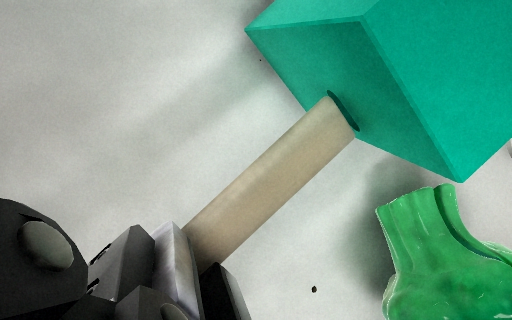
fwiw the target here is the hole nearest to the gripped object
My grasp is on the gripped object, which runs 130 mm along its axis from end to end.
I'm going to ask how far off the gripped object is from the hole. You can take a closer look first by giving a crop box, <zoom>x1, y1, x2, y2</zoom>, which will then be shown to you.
<zoom>200, 60, 420, 280</zoom>
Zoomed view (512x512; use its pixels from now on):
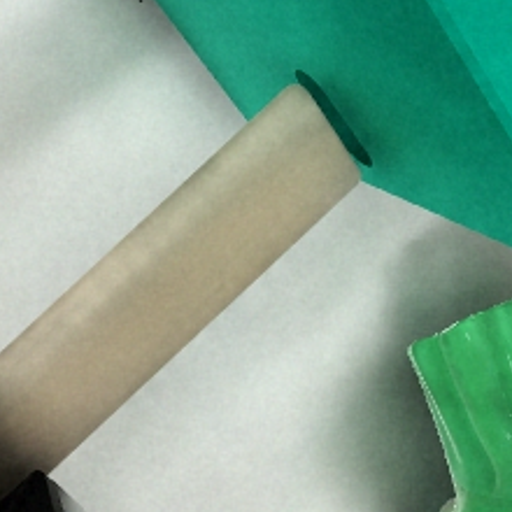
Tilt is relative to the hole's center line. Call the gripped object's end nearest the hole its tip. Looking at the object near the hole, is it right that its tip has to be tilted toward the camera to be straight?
Yes
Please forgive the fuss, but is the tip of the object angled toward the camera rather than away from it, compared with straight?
No
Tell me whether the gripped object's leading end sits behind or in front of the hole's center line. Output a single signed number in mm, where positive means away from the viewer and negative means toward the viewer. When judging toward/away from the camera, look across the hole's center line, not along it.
-3.8
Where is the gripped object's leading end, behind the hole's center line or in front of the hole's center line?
In front
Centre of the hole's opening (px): (334, 119)
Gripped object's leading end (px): (330, 129)
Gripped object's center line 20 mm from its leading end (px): (196, 256)
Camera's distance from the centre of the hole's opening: 10.4 cm
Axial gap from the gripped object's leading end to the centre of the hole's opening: 2.1 mm
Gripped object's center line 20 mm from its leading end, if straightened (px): (193, 255)
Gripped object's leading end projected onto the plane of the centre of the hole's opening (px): (344, 116)
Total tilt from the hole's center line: 6°
